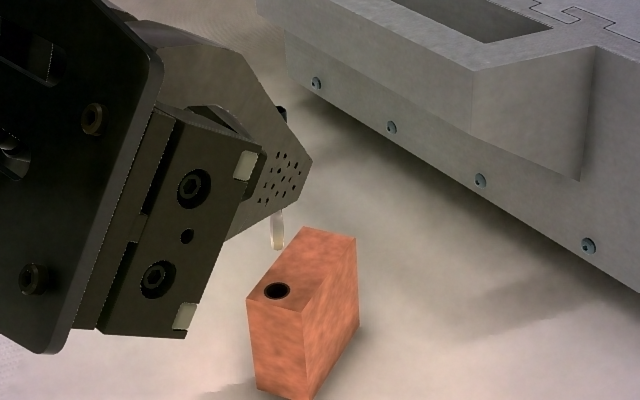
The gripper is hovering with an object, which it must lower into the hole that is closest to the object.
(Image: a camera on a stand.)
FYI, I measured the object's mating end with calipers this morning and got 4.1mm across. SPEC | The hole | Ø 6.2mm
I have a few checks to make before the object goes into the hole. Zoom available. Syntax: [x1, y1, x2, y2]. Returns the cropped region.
[200, 190, 320, 310]
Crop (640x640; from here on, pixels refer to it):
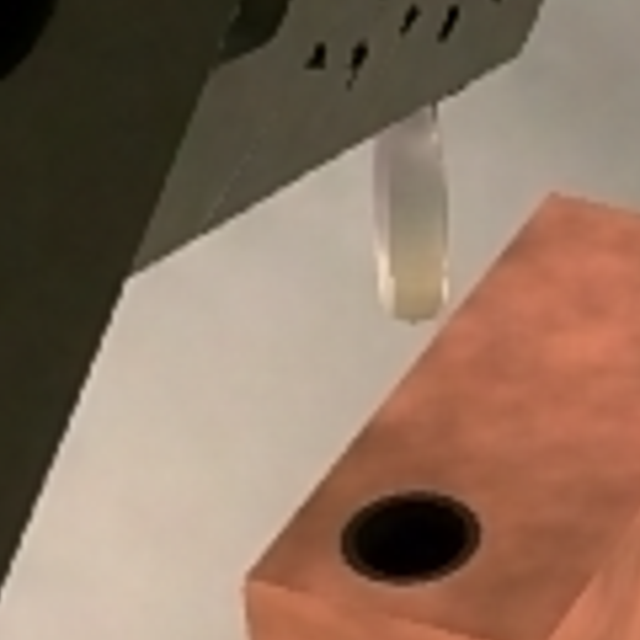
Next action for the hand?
Swing the object's rear end 4 degrees left and 3 degrees towards the camera, pivoting on its leading end. Move the object 1.4 mm left and 6.6 mm towards the camera. Then guide it straight in.
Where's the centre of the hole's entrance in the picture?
(410, 538)
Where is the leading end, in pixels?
(414, 313)
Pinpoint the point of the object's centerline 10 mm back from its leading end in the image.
(410, 153)
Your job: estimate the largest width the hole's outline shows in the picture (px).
116 px
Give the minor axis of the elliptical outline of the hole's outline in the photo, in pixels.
74 px
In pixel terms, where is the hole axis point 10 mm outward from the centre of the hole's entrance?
(395, 389)
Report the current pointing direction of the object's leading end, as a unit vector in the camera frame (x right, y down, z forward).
[0.00, 0.86, 0.52]
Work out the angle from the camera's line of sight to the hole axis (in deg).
51 degrees
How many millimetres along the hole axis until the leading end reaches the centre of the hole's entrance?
9.8 mm
